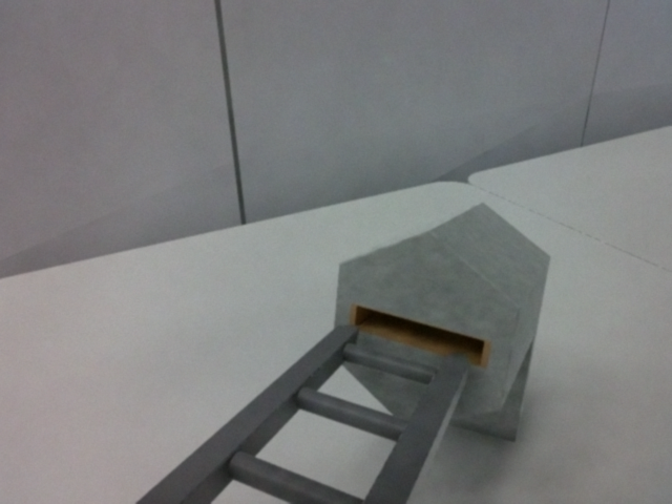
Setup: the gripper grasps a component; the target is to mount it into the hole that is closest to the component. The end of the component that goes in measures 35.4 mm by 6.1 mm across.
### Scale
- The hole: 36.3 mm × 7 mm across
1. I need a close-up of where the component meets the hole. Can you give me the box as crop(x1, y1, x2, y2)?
crop(170, 94, 580, 504)
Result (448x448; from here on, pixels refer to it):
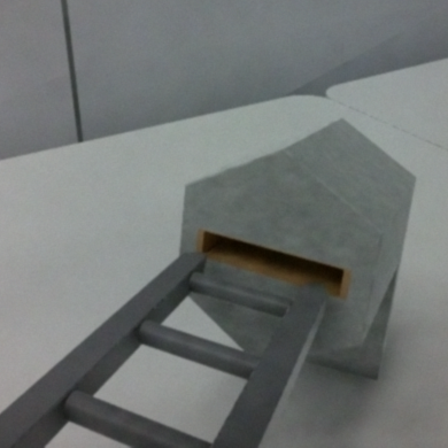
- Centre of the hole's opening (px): (268, 262)
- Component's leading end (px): (258, 271)
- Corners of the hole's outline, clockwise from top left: (204, 230), (344, 269), (339, 296), (201, 255)
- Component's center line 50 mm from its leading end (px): (171, 385)
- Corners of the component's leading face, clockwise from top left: (198, 249), (326, 282), (324, 294), (197, 260)
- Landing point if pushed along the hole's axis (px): (262, 266)
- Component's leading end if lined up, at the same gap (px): (264, 266)
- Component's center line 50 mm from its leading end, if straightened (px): (152, 374)
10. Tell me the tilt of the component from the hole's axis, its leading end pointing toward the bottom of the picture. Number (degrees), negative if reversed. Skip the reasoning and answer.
-1
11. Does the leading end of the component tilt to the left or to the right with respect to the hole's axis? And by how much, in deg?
Left, 4°
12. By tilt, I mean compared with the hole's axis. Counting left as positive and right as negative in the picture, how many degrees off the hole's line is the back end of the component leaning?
-4°
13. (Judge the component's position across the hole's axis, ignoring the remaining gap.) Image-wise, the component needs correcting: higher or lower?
Higher
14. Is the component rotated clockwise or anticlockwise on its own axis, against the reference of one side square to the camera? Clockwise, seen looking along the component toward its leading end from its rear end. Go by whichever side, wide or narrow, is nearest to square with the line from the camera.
Anticlockwise
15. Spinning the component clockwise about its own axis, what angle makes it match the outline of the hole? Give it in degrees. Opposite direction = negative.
0
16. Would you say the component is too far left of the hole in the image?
Yes
